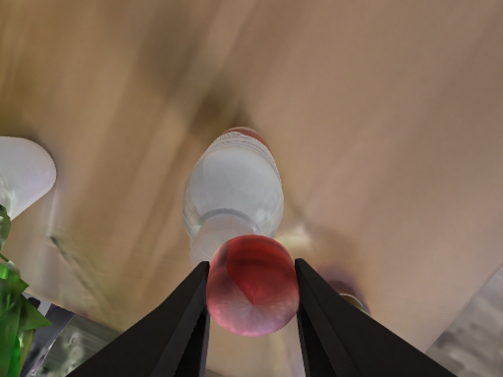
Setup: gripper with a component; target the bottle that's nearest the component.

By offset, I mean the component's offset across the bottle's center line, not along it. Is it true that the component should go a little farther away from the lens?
No
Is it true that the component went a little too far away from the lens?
Yes
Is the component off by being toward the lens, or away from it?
Away from the lens, 1.0 mm.
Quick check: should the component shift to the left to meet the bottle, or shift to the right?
It should shift to the left.
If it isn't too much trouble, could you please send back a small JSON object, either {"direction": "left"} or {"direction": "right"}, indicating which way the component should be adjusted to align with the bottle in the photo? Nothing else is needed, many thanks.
{"direction": "left"}
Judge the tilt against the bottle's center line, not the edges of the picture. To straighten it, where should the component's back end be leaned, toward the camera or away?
It should be leaned toward the camera.
